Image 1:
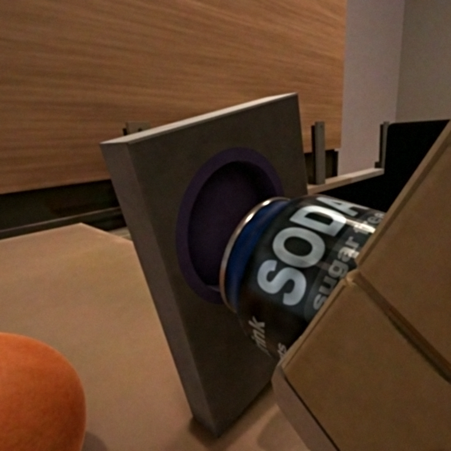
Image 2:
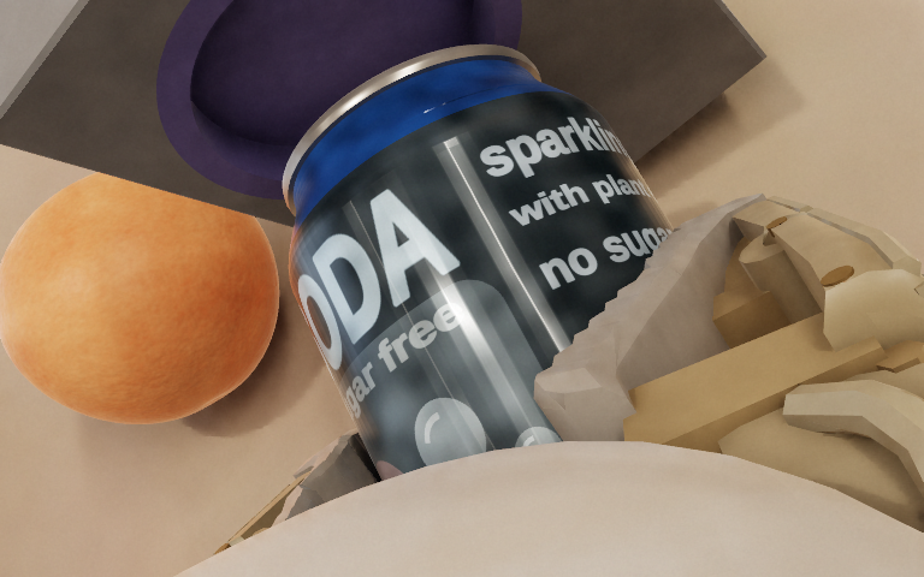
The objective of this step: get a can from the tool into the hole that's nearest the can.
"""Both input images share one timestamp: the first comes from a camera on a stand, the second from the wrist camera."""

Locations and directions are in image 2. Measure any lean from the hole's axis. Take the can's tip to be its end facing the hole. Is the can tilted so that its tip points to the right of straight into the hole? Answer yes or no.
no

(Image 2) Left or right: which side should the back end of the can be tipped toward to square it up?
Left

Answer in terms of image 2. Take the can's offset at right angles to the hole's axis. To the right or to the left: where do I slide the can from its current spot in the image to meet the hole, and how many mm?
To the left, 5 mm

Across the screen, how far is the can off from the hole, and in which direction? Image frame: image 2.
5 mm to the right

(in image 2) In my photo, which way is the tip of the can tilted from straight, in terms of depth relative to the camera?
Toward the camera

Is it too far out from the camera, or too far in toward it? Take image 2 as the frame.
Too far out from the camera, 11 mm.

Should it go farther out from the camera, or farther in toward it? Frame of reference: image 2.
Farther in toward the camera, 11 mm.

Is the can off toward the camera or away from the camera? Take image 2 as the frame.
away from the camera
